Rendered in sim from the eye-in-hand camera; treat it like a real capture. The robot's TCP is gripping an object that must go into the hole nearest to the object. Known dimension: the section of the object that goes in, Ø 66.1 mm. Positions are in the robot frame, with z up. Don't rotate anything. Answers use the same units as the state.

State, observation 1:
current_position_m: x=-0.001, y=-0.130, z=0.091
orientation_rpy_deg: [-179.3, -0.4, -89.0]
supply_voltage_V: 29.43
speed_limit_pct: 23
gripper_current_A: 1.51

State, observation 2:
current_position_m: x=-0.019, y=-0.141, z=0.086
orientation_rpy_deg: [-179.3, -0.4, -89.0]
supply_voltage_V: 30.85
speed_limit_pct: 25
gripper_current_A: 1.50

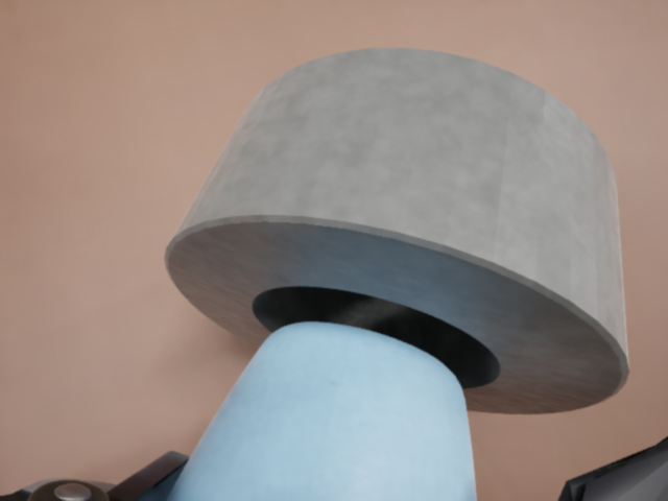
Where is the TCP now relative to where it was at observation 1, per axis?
x=-0.018, y=-0.011, z=-0.005
